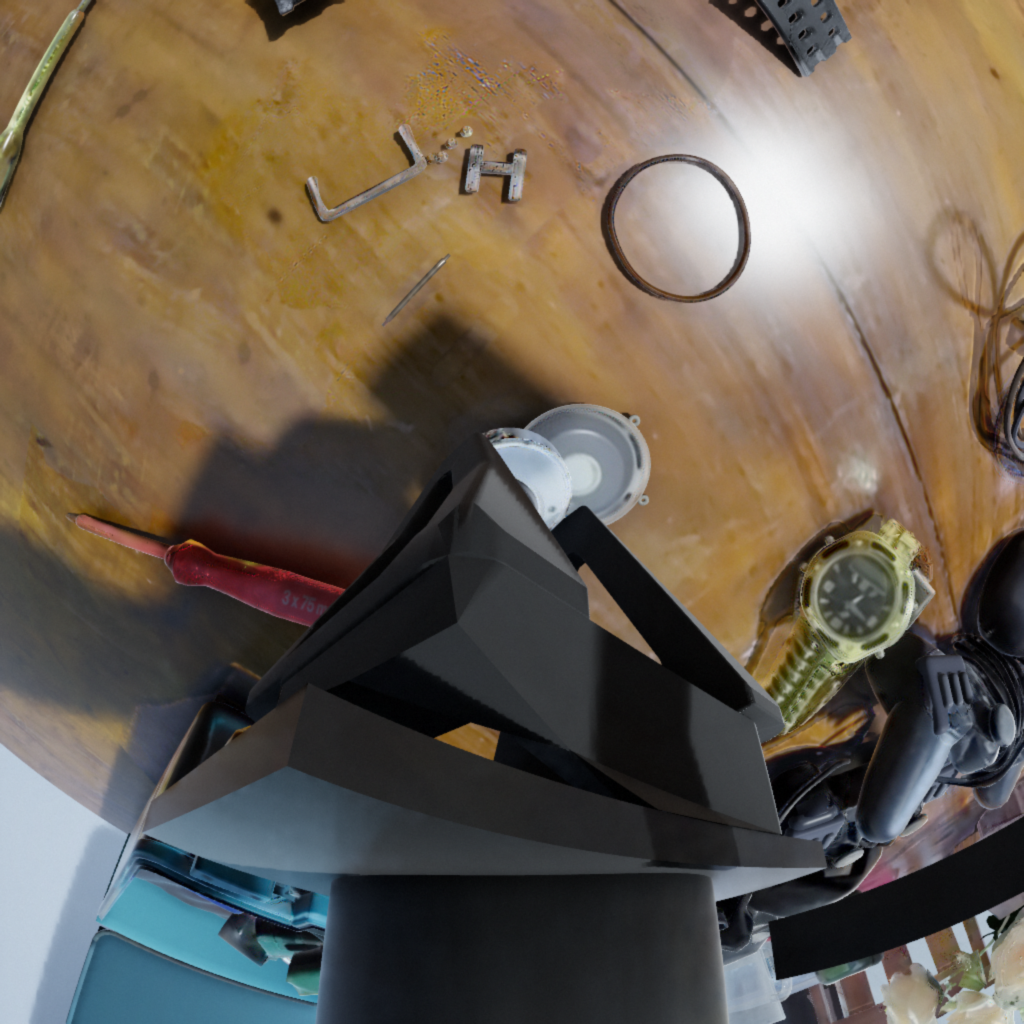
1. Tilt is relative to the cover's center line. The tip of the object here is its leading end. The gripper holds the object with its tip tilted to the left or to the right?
The tip is tilted to the left.

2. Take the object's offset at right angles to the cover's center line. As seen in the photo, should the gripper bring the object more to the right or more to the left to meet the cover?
It should bring it more to the right.

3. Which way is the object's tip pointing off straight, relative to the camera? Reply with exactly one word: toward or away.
toward
